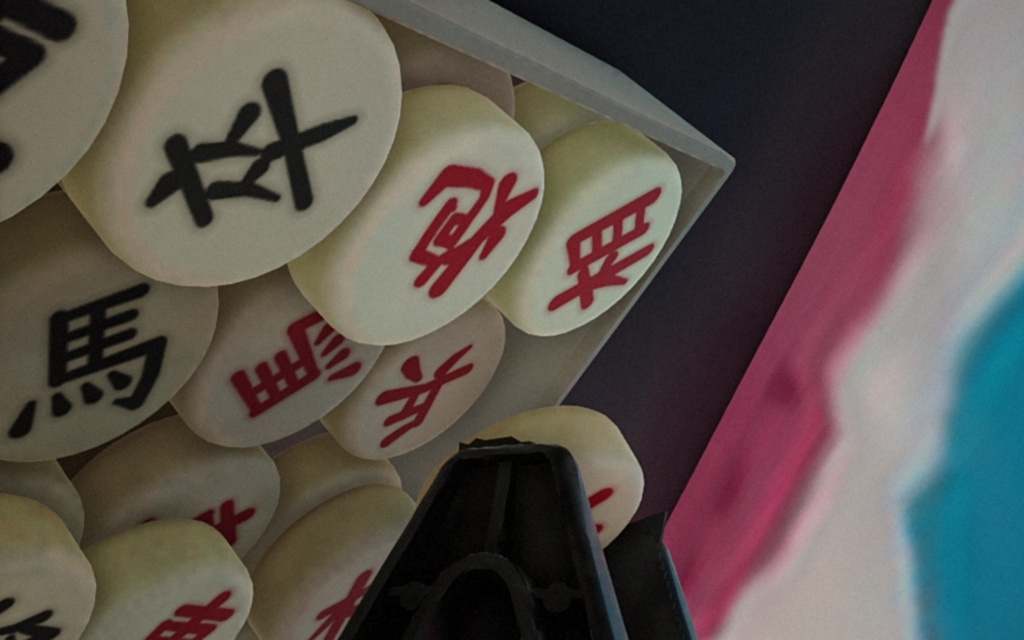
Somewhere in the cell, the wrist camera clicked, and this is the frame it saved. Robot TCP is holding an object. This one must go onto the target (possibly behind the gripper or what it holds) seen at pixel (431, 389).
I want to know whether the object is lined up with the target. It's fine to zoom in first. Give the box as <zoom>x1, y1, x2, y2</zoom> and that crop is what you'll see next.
<zoom>270, 210, 700, 640</zoom>
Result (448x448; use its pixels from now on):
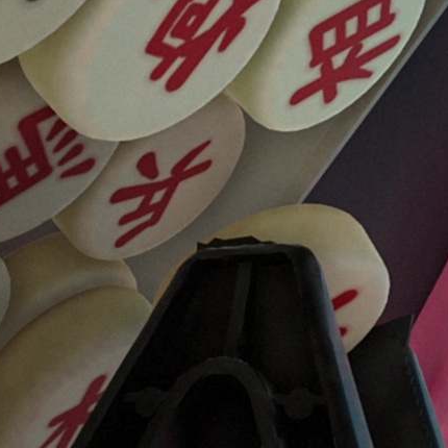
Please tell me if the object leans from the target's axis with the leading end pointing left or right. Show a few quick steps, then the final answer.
Leading end at (254, 274)
10 mm back along its center line: (291, 345)
If it were straight, that would be at (312, 336)
The difference has a component of 22.1 px left
At about 9.17 px/mm, that's 22.1 / 9.17 = 2.4 mm
Its rear end leans asin(2.4 / 10) = 14° that way, so its leading end points right
Final answer: right
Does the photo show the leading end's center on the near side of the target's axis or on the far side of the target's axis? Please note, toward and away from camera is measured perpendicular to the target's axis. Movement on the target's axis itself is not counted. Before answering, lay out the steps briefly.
Leading end at (254, 274), target at (168, 187)
Gap along the axis ≈ 17.2 mm
Pushed straight on, it lands at (164, 176)
Its miss has a component of 9.9 px to the near side
Scale that way ≈ 3.86 px/mm
Offset = 9.9 / 3.86 = 2.6 mm
Final answer: near side
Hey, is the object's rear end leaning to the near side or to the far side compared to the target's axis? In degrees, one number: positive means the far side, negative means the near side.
-9
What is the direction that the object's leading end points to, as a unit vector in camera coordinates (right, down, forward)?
[-0.39, -0.70, 0.60]
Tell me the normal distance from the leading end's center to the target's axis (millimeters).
2.6 mm
